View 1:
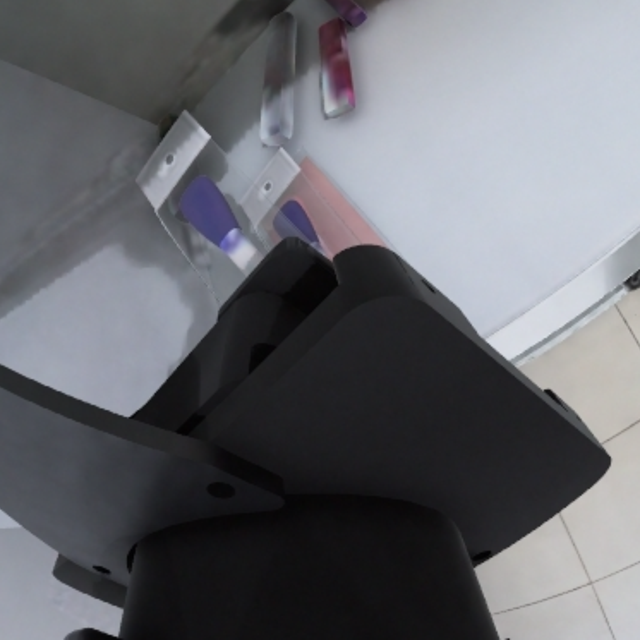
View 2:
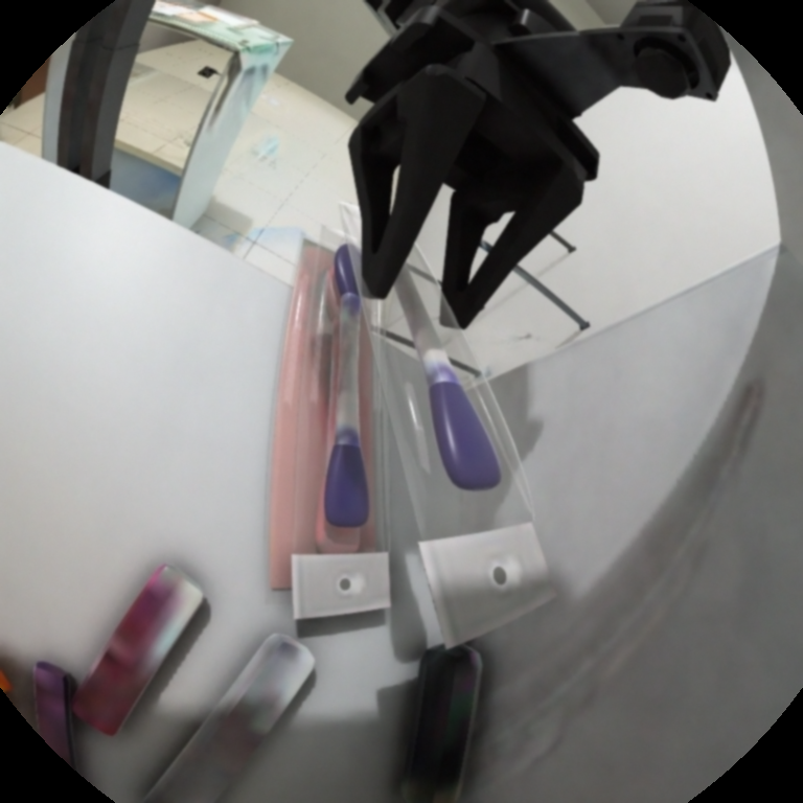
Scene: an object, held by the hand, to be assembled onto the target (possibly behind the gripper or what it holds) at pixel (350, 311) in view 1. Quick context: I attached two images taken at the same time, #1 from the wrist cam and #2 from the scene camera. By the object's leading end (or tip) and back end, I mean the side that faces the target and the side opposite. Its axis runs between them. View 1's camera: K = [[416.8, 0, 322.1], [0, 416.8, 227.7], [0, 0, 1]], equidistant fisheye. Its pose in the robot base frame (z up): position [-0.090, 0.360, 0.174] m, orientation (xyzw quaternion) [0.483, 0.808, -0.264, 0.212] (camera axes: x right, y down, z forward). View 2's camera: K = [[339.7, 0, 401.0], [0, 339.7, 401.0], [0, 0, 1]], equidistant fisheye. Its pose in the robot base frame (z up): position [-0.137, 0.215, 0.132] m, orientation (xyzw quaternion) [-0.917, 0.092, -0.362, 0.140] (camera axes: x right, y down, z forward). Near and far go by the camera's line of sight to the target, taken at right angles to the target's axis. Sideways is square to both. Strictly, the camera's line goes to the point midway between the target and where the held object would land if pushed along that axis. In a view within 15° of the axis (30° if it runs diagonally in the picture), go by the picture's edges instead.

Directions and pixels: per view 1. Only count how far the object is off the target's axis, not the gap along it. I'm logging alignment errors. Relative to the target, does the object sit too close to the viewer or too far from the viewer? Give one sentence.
It sits too far from the viewer.
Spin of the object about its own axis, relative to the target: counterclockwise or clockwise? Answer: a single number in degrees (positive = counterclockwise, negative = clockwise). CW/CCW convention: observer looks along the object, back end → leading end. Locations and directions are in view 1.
+2
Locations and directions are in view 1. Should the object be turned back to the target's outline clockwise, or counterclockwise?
clockwise
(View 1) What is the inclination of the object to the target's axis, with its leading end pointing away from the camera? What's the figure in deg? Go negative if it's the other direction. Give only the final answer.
+15
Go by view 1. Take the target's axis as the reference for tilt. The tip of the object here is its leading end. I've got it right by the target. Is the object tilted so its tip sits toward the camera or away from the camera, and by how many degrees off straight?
Tip away from the camera, 15°
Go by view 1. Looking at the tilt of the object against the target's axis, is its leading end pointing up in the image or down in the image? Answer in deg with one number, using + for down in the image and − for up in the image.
-6
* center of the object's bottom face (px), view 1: [279, 287]
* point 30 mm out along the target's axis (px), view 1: [307, 306]
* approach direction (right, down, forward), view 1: [0.60, 0.22, 0.77]
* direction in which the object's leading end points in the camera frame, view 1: [0.39, 0.11, 0.92]
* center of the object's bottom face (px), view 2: [414, 337]
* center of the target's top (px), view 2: [354, 354]
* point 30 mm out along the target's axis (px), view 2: [396, 322]
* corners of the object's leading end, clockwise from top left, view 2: [335, 209], [402, 237], [552, 597], [442, 649]
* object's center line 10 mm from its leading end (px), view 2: [429, 318]
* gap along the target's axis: 36.9 mm
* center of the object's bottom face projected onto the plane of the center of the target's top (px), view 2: [357, 376]
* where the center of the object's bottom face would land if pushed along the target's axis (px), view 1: [335, 296]
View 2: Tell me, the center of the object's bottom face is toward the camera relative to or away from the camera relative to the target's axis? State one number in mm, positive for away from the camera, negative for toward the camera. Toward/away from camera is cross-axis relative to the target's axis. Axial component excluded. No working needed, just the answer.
-6.2
